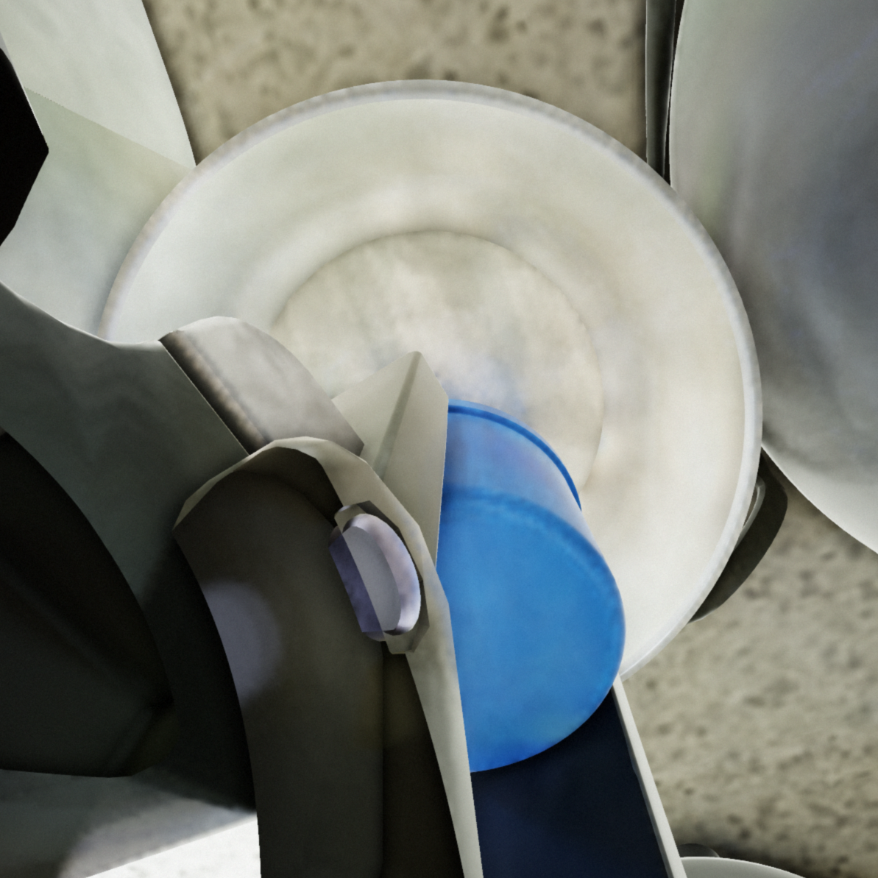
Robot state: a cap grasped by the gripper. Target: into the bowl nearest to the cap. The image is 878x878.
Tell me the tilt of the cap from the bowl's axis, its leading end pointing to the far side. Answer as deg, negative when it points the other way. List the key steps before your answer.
If it were straight, the cap would be seen about 21° from end-on
It's seen about 31° from end-on
Its back end leans 31 - 21 = 10° to the far side, so its leading end points to the near side
Final answer: -10
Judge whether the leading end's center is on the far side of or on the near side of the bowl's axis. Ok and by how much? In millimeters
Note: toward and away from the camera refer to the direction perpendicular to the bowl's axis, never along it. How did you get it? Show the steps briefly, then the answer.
Leading end at (439, 526), bowl at (413, 454)
Gap along the axis ≈ 7.8 mm
Pushed straight in, it lands at (440, 509)
Its miss has a component of 50.6 px to the far side
Scale that way ≈ 5.73 px/mm
Offset = 50.6 / 5.73 = 8.8 mm
Final answer: far side, 8.8 mm
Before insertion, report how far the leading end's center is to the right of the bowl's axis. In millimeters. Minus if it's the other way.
5.9
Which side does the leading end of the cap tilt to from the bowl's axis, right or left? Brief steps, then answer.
Leading end at (439, 526)
10 mm back along its center line: (441, 564)
If it were straight, that would be at (438, 553)
The difference has a component of 4.7 px right
At about 7.36 px/mm, that's 4.7 / 7.36 = 0.6 mm
Its back end leans asin(0.6 / 10) = 3° that way, so its leading end points left
Final answer: left
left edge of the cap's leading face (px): (302, 508)
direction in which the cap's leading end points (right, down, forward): [0.01, -0.36, 0.93]
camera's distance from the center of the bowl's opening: 8.5 cm
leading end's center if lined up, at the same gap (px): (410, 465)
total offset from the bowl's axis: 10.6 mm
